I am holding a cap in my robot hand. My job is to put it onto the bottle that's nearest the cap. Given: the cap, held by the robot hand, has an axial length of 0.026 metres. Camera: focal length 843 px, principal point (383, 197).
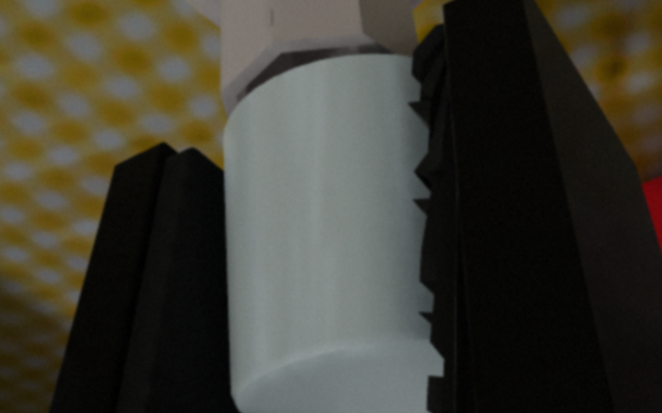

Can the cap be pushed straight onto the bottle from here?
No. Tilt the cap's back end 8° toward the viewer, pivoting on its leading end. Move the cap 3 mm to the left and 2 mm toward the viewer. Then push it straight on.
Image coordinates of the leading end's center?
(357, 134)
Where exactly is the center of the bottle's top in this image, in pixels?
(326, 110)
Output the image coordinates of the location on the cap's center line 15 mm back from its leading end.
(374, 274)
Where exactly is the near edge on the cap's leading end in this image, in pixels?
(351, 51)
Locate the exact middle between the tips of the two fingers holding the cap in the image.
(377, 174)
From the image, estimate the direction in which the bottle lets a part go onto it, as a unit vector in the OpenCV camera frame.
[-0.11, -0.80, 0.59]
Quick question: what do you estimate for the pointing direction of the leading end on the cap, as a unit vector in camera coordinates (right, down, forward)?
[-0.12, -0.87, 0.48]
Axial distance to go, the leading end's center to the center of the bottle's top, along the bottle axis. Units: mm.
2 mm
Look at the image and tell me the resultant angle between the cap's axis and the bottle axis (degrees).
8
